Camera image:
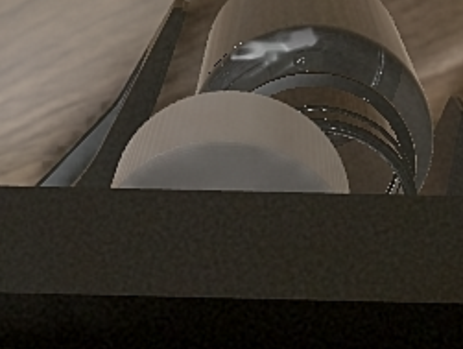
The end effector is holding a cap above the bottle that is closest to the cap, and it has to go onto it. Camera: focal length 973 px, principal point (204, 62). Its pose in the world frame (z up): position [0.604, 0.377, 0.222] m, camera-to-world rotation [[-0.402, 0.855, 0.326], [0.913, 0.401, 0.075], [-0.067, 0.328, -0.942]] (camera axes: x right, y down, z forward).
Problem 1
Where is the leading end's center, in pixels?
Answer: (230, 199)
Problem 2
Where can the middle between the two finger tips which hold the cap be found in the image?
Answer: (219, 225)
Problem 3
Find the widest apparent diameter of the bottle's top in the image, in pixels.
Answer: 206
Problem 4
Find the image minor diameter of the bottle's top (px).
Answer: 182
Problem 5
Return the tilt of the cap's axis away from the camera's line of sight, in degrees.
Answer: 28
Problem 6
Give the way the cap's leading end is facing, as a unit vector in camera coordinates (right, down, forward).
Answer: [0.07, -0.34, 0.94]
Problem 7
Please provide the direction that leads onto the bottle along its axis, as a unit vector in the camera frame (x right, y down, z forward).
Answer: [0.07, -0.33, 0.94]
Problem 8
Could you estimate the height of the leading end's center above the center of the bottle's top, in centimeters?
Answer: 0.3
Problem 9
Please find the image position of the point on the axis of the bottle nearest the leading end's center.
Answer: (317, 225)
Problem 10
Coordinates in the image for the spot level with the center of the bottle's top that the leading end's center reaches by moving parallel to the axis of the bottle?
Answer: (231, 190)
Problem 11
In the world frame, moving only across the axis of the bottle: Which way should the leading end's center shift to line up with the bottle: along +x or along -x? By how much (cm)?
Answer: 0.2 cm -x
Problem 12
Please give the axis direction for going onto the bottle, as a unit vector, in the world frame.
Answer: [0.00, 0.00, -1.00]
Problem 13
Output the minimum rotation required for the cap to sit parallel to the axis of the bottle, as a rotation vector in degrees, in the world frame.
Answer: [0, -1, 0]
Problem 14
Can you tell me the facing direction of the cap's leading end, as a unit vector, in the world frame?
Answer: [-0.01, -0.01, -1.00]
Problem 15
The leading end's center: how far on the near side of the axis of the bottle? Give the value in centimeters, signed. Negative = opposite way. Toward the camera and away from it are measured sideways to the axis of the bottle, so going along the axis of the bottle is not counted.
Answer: 0.4
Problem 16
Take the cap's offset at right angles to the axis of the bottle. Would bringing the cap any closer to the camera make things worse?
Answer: Yes
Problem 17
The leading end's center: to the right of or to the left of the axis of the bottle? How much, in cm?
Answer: 1.4 cm left
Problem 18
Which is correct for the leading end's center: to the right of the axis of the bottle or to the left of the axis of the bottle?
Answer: Left
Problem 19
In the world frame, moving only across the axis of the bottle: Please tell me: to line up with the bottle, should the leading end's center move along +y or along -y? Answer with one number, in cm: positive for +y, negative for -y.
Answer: 1.4
